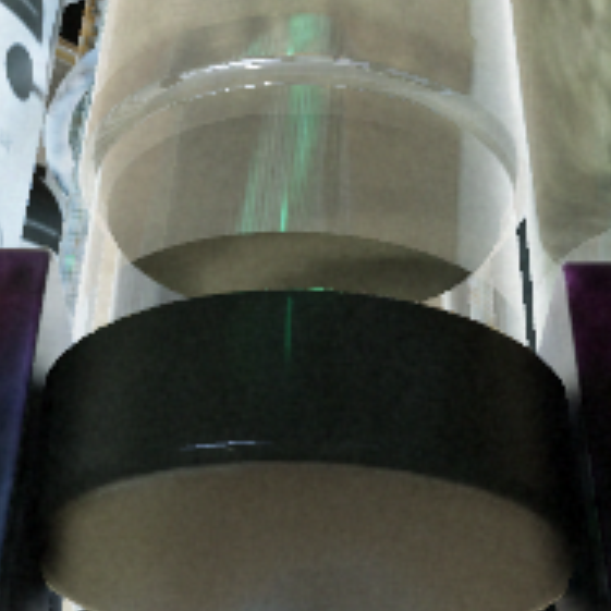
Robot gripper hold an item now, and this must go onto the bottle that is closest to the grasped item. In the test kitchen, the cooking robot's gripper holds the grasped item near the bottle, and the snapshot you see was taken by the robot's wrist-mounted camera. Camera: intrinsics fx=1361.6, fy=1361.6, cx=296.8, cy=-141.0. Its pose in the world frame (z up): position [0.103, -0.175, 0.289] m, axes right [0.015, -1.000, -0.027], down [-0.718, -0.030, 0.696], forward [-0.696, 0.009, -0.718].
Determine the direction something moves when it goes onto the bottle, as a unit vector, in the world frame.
[0.00, 0.00, -1.00]

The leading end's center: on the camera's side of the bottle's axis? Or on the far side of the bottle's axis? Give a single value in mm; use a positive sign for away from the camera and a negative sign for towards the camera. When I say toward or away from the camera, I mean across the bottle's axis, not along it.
+2

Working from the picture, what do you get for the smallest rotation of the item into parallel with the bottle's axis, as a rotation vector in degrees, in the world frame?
[0, 0, 0]

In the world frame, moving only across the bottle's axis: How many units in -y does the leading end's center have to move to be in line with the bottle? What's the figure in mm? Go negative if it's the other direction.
-1

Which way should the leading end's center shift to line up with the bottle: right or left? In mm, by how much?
Left, 1 mm

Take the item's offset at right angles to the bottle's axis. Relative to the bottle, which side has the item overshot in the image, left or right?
Right

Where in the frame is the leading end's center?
(304, 415)

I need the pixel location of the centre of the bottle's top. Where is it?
(302, 228)

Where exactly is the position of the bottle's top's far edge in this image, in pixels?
(300, 323)

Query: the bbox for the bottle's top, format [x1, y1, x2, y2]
[106, 113, 499, 322]

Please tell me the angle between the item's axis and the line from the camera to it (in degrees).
66.7°

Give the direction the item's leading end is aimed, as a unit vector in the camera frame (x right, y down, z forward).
[0.03, -0.70, 0.71]

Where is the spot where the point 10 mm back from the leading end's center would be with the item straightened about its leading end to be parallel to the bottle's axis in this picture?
(301, 538)

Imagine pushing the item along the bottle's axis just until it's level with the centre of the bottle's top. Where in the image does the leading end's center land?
(308, 241)

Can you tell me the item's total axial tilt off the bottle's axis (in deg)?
0.4°
